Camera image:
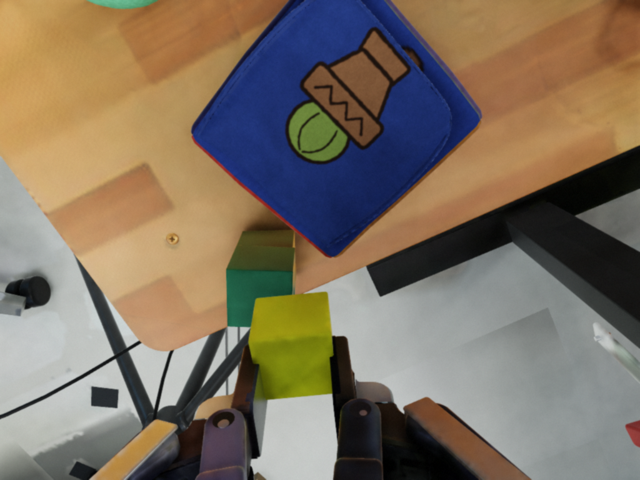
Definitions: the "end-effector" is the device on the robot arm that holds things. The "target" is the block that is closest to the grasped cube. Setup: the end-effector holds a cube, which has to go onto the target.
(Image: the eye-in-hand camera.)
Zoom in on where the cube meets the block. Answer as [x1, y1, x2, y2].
[170, 170, 430, 430]
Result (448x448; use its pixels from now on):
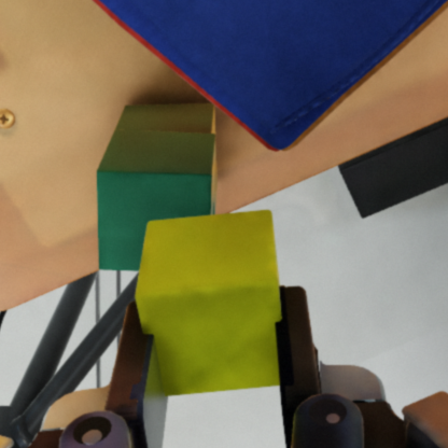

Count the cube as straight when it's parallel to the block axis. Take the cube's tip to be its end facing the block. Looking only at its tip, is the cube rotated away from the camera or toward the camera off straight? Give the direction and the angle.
Toward the camera, 6°

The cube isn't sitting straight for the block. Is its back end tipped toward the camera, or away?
Away

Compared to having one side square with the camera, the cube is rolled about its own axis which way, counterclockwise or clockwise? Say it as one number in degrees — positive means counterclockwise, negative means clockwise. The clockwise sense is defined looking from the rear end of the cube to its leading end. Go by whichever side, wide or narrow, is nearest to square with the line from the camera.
7

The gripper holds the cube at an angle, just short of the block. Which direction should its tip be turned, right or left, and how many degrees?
Right, 2 degrees

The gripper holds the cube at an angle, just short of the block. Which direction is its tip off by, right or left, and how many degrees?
Left, 2 degrees

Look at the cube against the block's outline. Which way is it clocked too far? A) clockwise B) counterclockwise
B

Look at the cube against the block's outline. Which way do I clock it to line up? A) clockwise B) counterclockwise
A
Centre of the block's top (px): [153, 224]
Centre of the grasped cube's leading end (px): [216, 263]
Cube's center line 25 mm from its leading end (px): [215, 337]
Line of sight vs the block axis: 29°

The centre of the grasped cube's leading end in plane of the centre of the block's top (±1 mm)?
No
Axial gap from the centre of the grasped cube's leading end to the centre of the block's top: 17.2 mm
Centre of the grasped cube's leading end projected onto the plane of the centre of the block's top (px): [218, 228]
